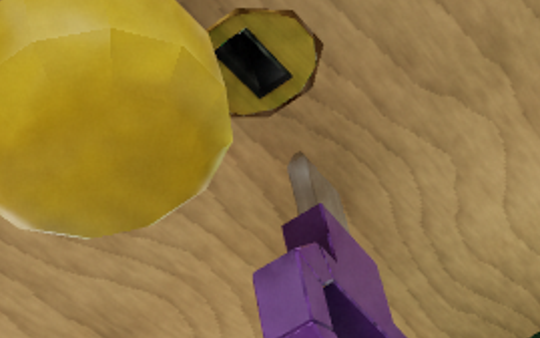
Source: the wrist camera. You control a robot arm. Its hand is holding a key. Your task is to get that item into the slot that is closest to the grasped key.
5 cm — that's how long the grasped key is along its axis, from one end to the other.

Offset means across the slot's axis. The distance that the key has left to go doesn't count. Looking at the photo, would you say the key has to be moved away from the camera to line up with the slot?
No

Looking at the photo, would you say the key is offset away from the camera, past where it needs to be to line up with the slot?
Yes

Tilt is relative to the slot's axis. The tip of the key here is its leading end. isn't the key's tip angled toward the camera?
no

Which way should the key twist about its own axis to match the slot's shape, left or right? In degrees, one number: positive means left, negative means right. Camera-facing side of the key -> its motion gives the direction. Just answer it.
0

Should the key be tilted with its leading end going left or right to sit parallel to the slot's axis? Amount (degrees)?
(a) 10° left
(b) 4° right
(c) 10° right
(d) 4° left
d

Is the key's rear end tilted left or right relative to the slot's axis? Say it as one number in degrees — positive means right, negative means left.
-4

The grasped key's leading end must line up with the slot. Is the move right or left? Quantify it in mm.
Left, 2.6 mm

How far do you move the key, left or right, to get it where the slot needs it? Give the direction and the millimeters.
2.6 mm left
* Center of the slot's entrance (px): [252, 64]
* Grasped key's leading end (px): [310, 169]
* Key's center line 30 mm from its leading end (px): [351, 327]
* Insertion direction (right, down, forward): [-0.31, -0.72, 0.62]
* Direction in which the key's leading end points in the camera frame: [-0.23, -0.68, 0.70]
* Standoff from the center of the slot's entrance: 17.1 mm
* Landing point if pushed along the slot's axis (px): [280, 87]
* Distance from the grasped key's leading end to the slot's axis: 6.3 mm
